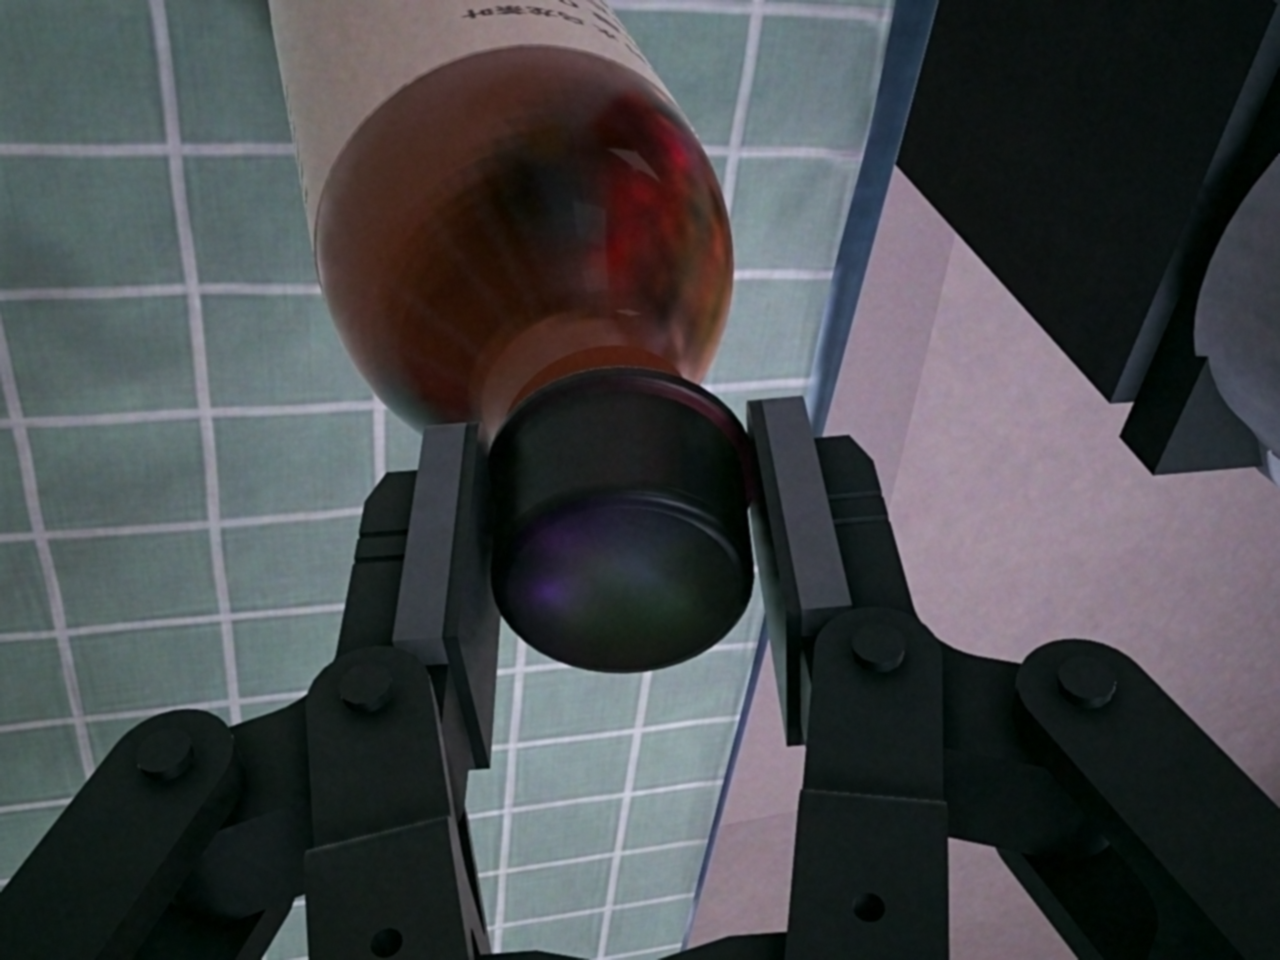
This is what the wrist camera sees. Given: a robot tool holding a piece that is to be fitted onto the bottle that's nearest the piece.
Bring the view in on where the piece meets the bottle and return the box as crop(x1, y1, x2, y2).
crop(320, 220, 830, 730)
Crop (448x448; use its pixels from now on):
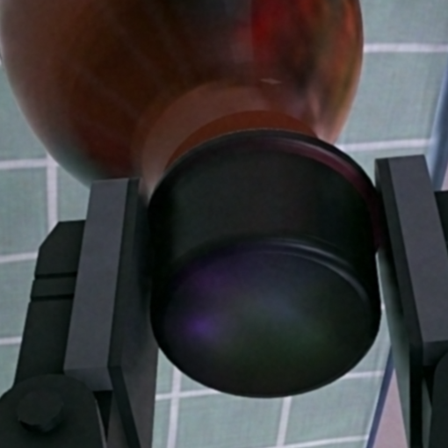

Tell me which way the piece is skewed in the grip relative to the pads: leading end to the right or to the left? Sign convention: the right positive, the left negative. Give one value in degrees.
1

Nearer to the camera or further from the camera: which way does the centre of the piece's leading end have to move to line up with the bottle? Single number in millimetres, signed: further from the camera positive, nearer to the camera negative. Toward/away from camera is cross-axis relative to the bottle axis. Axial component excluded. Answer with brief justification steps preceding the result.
Leading end at (264, 222), bottle at (244, 182)
Gap along the axis ≈ 12.5 mm
Pushed straight on, it lands at (243, 170)
Its miss has a component of 11.3 px nearer to the camera
Scale that way ≈ 5.07 px/mm
Offset = 11.3 / 5.07 = 2.2 mm
Final answer: 2.2

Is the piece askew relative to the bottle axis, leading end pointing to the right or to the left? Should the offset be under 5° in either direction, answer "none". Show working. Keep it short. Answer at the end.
Leading end at (264, 222)
20 mm back along its center line: (265, 322)
If it were straight, that would be at (304, 317)
The difference has a component of 37.3 px to the left
At about 7.66 px/mm, that's 37.3 / 7.66 = 4.9 mm
Its rear end leans asin(4.9 / 20) = 14° that way, so its leading end points to the right
Final answer: right
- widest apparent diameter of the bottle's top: 172 px
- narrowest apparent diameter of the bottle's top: 132 px
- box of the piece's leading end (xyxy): [147, 127, 381, 305]
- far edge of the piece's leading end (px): (296, 302)
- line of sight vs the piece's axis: 41°
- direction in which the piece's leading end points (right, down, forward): [-0.02, -0.66, 0.76]
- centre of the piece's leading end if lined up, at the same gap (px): (266, 234)
